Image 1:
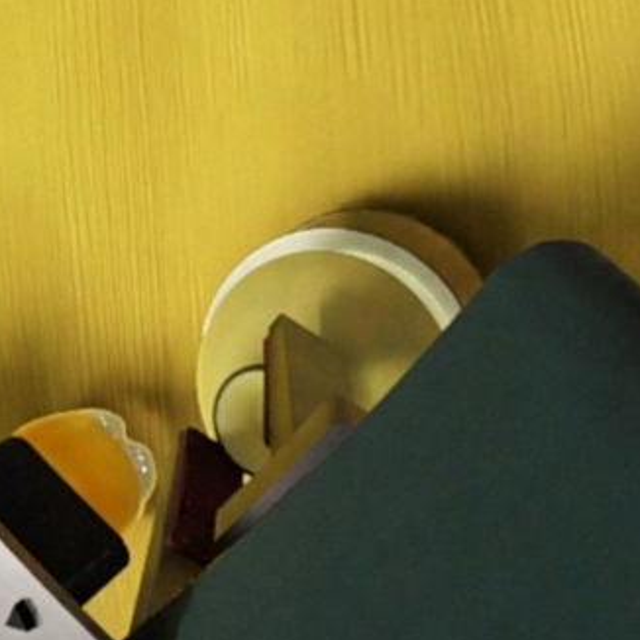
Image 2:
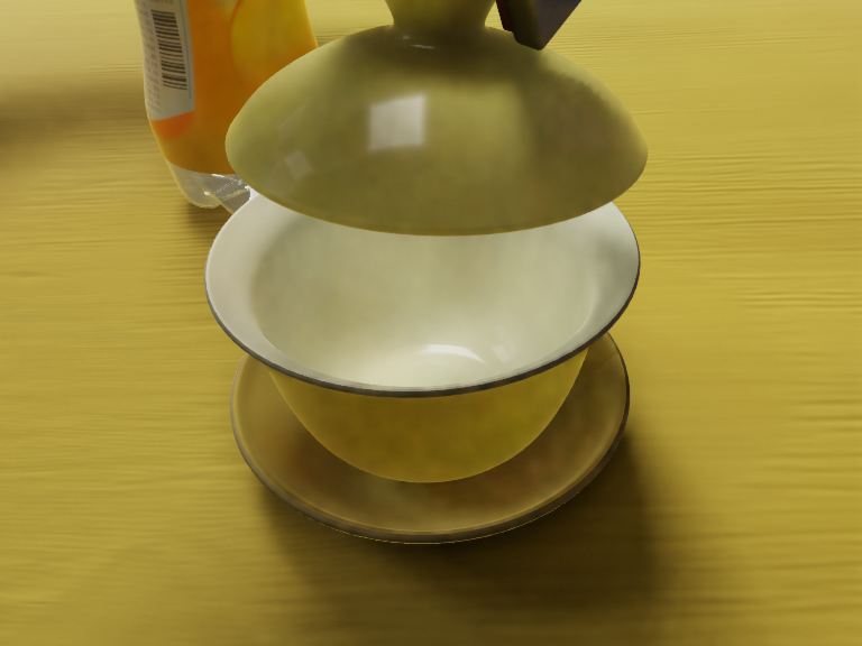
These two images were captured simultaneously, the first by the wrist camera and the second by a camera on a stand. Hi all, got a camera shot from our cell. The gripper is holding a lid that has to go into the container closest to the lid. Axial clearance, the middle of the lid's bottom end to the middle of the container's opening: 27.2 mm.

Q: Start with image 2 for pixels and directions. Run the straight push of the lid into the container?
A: No. Tilt the lid's tail end 3° to the left and 4° nearer to the camera, pivoting on its leading end. Shift the lid 3.9 mm to the left and 6.5 mm further from the camera. Then slide it straight in.
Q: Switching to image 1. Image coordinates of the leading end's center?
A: (320, 392)
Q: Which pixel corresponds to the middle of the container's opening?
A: (331, 377)
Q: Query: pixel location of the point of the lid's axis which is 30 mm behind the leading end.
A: (265, 423)
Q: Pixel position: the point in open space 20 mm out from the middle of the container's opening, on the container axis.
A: (307, 398)
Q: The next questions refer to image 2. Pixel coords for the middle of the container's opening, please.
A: (421, 242)
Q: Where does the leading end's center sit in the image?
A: (436, 136)
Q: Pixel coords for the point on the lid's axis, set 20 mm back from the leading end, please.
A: (439, 22)
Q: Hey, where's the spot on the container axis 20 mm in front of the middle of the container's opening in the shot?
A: (416, 156)
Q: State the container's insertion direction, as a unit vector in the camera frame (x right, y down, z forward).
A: [0.04, 0.77, 0.64]
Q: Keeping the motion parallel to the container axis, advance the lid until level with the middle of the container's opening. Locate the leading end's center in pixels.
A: (441, 259)
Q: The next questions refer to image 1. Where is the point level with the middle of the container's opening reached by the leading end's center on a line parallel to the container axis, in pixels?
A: (351, 365)
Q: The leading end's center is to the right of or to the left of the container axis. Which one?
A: right
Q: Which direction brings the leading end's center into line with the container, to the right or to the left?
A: left
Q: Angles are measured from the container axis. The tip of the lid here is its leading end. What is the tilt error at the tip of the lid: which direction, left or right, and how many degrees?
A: Right, 4°
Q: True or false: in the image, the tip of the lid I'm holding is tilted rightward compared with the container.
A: True
